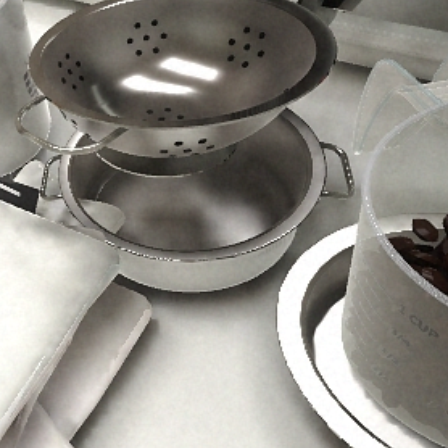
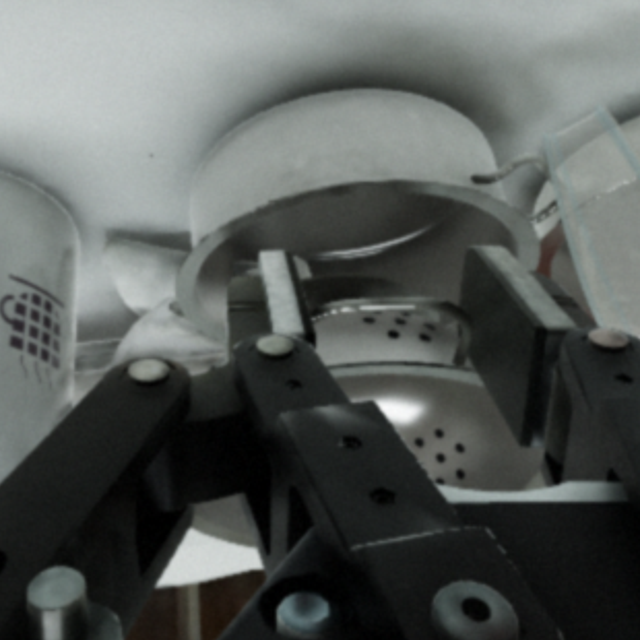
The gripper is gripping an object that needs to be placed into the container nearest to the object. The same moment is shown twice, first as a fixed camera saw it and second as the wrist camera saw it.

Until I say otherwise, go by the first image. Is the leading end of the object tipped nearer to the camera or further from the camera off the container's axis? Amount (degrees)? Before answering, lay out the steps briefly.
If it were straight, the object would be seen about 45° from end-on
It's seen about 52° from end-on
Its rear end leans 52 - 45 = 7° further from the camera, so its leading end points nearer to the camera
Answer: 7 degrees nearer

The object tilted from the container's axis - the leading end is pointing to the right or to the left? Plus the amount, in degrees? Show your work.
Leading end at [160, 133]
30 mm back along its center line: [164, 70]
If it were straight, that would be at [157, 77]
The difference has a component of 6.6 px to the right
At about 2.93 px/mm, that's 6.6 / 2.93 = 2.3 mm
Its rear end leans asin(2.3 / 30) = 4° that way, so its leading end points to the left
Answer: 4 degrees left

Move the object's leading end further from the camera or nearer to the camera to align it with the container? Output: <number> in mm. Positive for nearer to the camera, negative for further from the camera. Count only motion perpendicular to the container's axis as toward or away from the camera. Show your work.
The first image: leading end at [160, 133], container at [178, 161]
The second image: leading end at [333, 336], container at [353, 286]
Let g be the gap along the axis, d the offset away from the first image's camera, and s the offset to the right in the first image
s ≈ -6.4 mm
In the first image it looks 12.1 mm out along the axis: 0.67 g + 0.74 d + 0.01 s = 12.1
In the second image it looks 12.9 mm out along the axis: 0.88 g - 0.41 d - 0.21 s = 12.9
Solving: g = 14.6 mm, d = 3.2 mm
Answer: +3.2

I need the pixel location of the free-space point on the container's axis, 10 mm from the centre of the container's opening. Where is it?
[178, 145]

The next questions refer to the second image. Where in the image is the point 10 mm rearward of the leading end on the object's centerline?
[338, 368]

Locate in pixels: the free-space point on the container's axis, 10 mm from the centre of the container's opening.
[358, 318]

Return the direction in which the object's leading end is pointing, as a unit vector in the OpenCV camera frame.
[0.00, -0.75, 0.66]

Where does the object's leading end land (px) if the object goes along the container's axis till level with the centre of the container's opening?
[327, 289]

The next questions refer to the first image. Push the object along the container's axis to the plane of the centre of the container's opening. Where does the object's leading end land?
[161, 156]

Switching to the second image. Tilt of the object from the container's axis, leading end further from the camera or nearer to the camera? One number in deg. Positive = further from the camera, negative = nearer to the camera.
+9

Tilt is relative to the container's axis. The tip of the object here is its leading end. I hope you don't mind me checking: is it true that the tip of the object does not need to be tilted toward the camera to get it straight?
No
